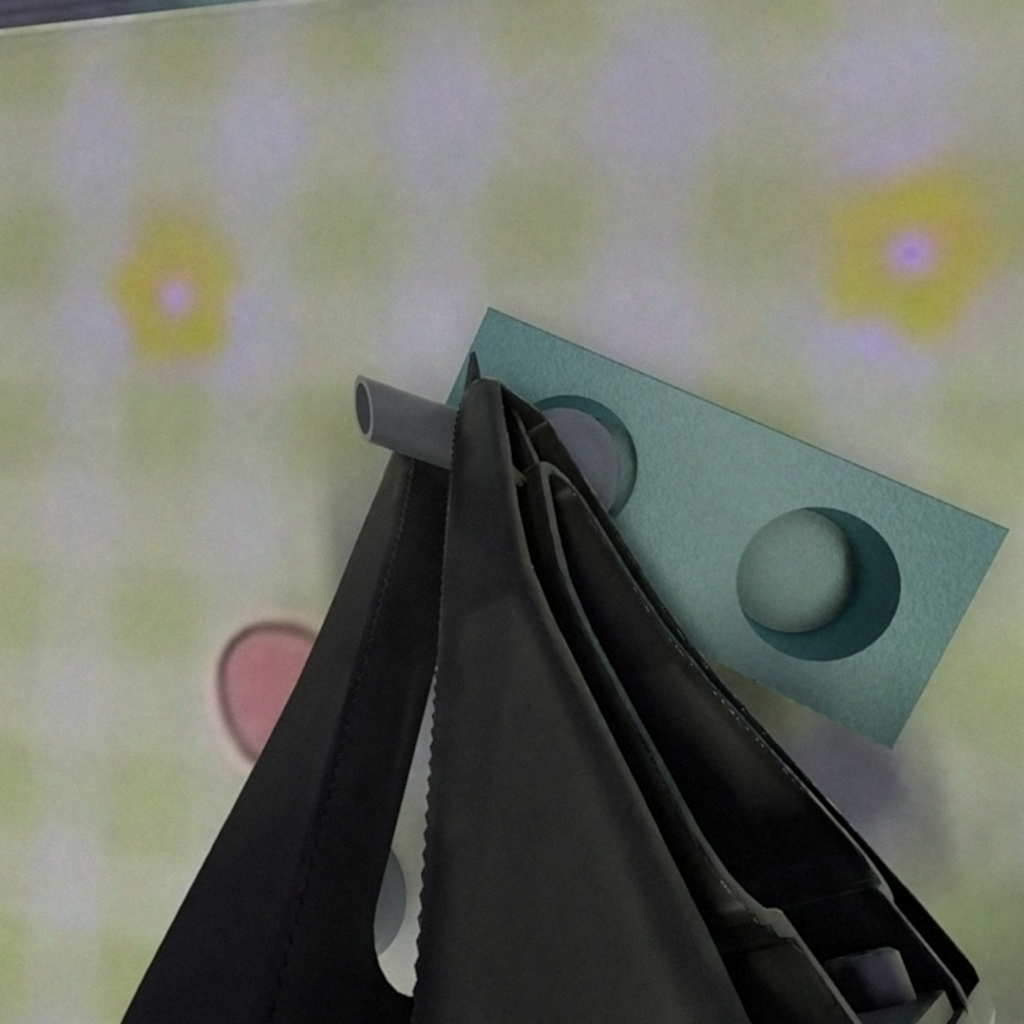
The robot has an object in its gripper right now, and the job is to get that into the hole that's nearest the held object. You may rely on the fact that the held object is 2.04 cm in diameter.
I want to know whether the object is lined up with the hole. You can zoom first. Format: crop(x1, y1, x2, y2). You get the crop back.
crop(270, 230, 710, 670)
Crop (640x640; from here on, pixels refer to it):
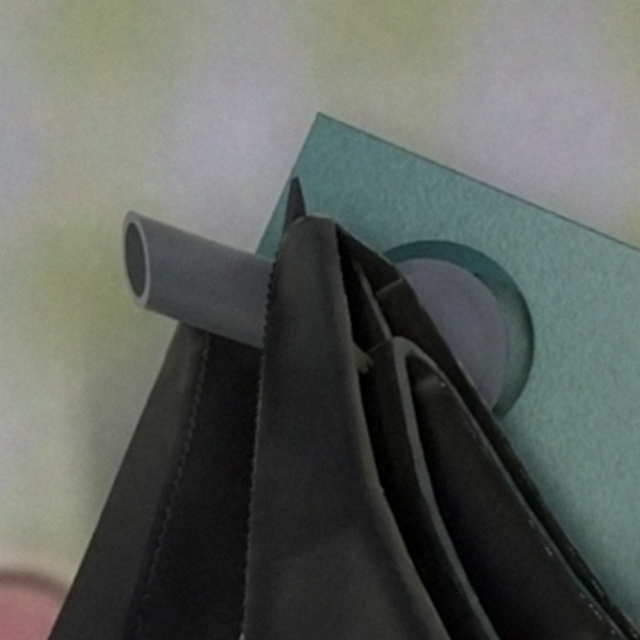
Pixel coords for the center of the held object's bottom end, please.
(418, 356)
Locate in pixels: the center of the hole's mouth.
(429, 344)
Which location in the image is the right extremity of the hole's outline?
(534, 342)
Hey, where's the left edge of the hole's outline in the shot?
(327, 345)
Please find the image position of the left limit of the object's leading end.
(334, 361)
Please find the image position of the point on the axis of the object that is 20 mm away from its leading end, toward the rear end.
(322, 323)
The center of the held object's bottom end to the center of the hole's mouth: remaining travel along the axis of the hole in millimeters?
Unclear when looking along the axis: about 0 to 8 mm. A side view would settle it.
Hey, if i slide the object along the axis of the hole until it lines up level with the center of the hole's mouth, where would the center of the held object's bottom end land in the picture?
(428, 358)
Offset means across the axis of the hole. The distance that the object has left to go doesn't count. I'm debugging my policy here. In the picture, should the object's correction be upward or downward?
Upward
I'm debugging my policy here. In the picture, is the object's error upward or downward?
Downward
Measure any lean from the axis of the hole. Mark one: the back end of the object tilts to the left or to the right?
left
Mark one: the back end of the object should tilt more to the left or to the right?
right
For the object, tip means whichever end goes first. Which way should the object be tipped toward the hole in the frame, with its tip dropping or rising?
rising
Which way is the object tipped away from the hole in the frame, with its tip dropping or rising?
dropping
